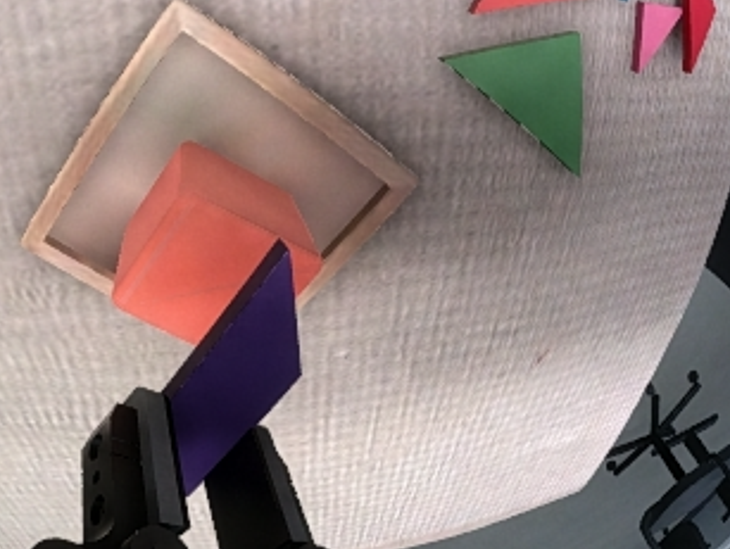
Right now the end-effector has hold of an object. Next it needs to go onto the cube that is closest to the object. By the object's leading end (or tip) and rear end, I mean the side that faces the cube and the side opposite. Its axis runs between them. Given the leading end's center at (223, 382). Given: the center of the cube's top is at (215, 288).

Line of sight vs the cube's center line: 36 deg
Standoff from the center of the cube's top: 47.3 mm
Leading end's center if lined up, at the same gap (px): (222, 398)
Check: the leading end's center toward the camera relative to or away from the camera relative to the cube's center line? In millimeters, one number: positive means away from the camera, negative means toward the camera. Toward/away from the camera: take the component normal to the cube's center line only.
-5.8
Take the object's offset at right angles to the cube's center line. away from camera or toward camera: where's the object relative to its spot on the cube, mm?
toward camera, 5.8 mm
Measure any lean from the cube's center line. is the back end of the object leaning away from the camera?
no
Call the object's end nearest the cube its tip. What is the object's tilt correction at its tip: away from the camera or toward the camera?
The tip needs 3° toward the camera.
